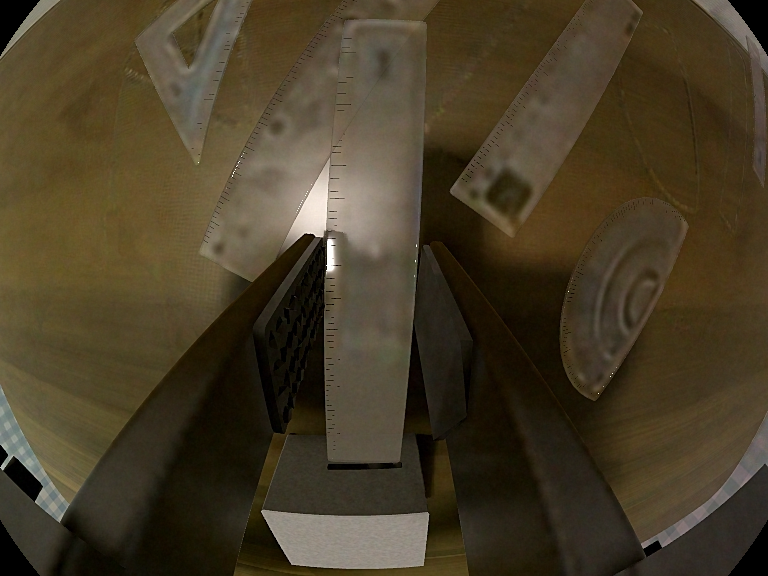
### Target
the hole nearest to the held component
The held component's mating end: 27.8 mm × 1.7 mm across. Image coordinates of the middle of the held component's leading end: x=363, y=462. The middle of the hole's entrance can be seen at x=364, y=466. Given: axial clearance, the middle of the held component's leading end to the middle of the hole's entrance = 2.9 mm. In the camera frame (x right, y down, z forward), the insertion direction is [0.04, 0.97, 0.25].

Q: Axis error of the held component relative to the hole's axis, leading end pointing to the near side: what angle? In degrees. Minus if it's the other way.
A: 3

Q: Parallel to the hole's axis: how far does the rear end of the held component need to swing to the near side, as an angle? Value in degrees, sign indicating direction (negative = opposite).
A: 3

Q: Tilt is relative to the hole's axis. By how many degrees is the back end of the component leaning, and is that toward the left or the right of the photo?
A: 6°, toward the right.

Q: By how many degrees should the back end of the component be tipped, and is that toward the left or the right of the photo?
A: 6°, toward the left.

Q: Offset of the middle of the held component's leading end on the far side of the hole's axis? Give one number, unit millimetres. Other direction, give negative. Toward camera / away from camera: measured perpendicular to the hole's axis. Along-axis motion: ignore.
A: 0

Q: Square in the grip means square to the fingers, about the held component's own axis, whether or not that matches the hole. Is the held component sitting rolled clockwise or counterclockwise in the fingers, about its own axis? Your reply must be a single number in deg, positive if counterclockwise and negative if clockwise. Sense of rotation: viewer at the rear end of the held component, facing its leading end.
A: 0
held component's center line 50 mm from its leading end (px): x=367, y=345
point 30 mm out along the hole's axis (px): x=357, y=408
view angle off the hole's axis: 43°
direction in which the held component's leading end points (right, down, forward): [-0.05, 0.98, 0.18]
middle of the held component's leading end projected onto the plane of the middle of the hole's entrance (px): x=364, y=467
